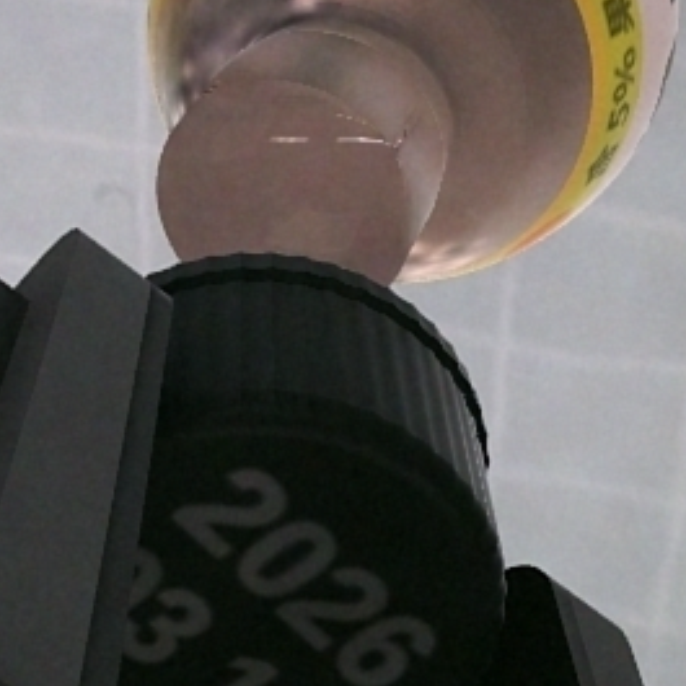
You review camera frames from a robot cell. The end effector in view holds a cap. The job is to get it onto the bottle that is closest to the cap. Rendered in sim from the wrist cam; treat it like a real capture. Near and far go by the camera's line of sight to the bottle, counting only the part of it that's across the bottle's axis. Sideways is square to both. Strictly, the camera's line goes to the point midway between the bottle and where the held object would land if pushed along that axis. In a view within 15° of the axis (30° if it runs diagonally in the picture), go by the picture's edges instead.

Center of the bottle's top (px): [281, 206]
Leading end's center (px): [256, 451]
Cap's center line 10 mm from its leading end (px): [255, 544]
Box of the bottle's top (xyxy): [155, 79, 415, 324]
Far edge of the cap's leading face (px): [164, 611]
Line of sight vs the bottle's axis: 29.1°
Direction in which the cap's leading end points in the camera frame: [0.04, -0.41, 0.91]
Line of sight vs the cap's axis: 34.4°
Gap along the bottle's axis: 38.8 mm
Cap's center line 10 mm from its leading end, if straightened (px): [210, 540]
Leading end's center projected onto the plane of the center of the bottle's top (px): [379, 216]
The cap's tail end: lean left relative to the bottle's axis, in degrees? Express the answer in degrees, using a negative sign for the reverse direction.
-14.6
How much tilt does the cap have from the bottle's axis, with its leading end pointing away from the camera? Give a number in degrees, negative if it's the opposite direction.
7.4
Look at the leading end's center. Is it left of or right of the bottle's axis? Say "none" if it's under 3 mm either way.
Right
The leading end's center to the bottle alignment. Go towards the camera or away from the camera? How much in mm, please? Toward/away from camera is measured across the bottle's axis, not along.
4.3 mm away
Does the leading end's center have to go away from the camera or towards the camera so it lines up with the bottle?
Away
